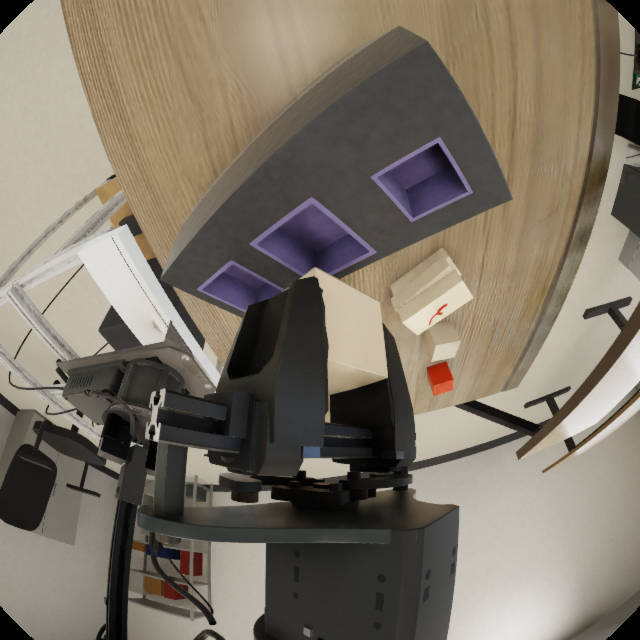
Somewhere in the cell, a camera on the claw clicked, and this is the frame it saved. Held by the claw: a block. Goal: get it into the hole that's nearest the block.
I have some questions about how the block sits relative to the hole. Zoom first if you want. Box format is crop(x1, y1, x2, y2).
crop(200, 170, 440, 410)
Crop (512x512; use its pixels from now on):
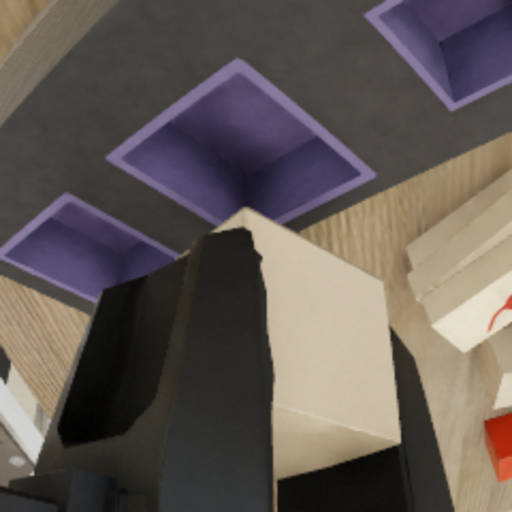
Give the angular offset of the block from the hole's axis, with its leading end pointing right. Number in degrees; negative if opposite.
-3
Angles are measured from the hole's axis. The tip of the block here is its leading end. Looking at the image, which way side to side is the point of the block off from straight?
Left
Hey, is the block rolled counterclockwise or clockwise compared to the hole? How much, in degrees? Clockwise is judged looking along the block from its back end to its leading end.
counterclockwise, 6°
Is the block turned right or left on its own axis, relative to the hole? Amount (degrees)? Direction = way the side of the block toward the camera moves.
left, 6°
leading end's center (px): (260, 281)
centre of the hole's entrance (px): (241, 164)
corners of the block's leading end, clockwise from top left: (138, 285), (244, 201), (384, 277), (272, 338)
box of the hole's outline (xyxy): [119, 70, 363, 235]
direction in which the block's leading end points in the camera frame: [-0.01, -0.87, 0.49]
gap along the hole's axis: 26 mm
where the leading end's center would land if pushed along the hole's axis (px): (265, 164)
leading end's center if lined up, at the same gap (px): (232, 280)
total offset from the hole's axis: 5 mm
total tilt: 3°
